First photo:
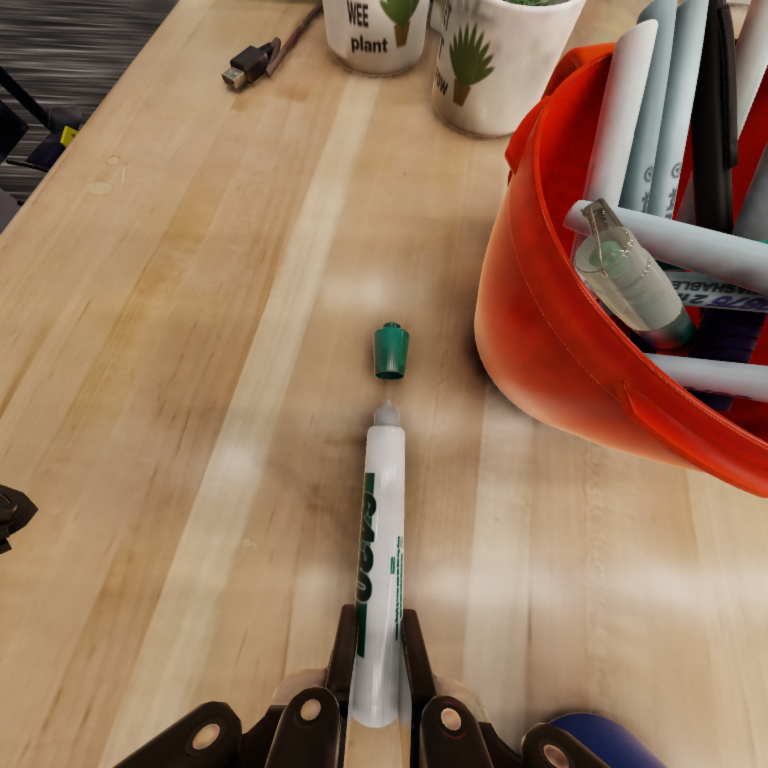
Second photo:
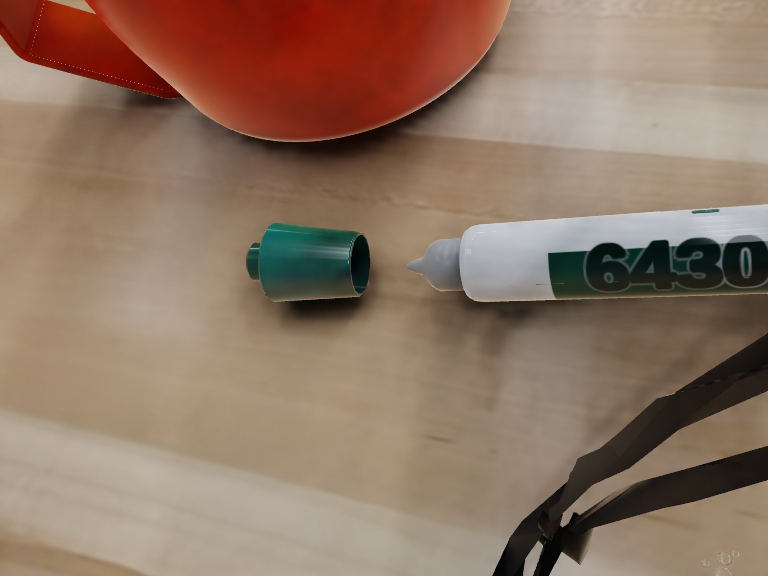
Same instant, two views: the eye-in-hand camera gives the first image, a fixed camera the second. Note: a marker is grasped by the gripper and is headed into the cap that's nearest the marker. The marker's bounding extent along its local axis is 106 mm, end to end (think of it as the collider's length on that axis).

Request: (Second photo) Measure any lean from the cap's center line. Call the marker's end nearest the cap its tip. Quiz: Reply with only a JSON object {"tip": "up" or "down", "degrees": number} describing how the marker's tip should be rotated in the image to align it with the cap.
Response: {"tip": "up", "degrees": 4}

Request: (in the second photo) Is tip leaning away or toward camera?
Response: away

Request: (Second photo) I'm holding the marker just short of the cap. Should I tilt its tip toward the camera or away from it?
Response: Toward the camera.
